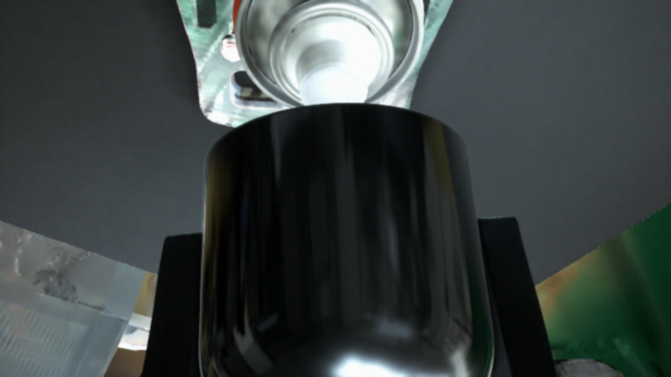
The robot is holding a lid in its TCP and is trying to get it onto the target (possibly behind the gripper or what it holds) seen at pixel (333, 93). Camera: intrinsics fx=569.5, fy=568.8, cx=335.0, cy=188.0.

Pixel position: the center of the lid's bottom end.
(336, 171)

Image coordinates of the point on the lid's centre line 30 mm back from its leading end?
(344, 319)

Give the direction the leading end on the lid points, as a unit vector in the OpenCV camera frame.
[-0.05, -0.92, 0.40]

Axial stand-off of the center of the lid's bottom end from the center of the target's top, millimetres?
27.3 mm

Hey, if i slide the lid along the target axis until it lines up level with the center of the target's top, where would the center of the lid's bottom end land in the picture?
(331, 91)

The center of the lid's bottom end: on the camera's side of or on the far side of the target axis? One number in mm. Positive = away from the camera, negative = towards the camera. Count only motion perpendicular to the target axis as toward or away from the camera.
-0.5

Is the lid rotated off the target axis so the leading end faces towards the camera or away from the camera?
towards

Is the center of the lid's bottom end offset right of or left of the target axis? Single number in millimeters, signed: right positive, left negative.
-0.5
